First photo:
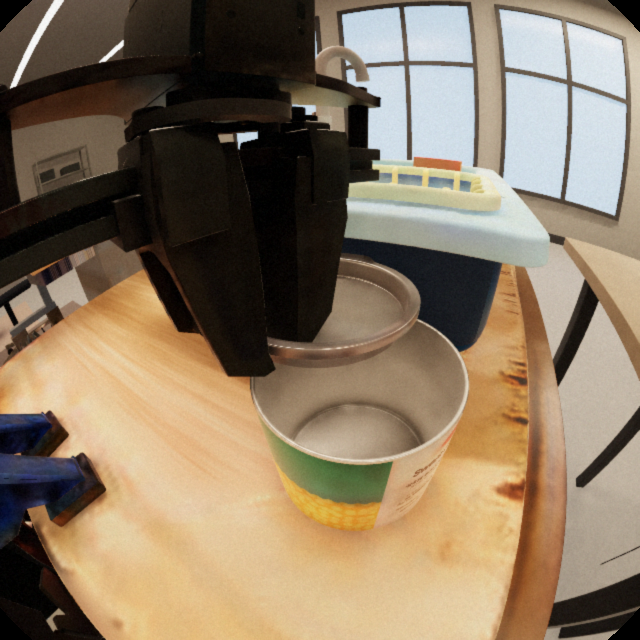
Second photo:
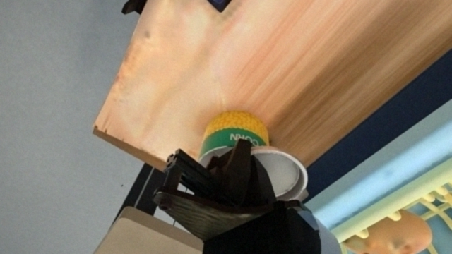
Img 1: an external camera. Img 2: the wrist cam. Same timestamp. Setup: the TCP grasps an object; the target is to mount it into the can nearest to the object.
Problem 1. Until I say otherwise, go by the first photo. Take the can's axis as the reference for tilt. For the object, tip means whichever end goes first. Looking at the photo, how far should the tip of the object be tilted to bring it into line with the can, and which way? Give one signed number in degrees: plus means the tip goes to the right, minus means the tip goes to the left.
2°
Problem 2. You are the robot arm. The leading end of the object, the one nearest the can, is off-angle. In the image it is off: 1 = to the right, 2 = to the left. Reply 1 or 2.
2
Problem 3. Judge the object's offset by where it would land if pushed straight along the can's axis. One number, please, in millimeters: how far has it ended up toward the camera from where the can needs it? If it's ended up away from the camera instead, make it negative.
-21.2 mm
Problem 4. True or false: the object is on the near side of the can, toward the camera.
False
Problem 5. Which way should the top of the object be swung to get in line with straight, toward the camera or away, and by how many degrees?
Toward the camera, 2°
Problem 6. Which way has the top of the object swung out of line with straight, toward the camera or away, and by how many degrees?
Away from the camera, 2°
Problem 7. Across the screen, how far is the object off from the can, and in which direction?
11.4 mm to the left
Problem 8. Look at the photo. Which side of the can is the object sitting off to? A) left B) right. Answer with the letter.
A
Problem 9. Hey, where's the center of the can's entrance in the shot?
x=360, y=364
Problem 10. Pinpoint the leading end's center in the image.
x=319, y=313
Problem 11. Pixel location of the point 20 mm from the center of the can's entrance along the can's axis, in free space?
x=361, y=300
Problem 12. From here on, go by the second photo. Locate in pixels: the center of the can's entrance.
x=232, y=176
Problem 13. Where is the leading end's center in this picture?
x=262, y=173
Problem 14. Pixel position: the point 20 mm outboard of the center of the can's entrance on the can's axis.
x=230, y=196
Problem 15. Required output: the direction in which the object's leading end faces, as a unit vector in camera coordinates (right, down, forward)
[0.06, -0.59, 0.81]
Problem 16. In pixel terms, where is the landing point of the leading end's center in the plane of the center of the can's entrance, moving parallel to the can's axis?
x=262, y=170
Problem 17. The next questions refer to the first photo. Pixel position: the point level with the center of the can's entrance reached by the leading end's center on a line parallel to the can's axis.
x=320, y=322
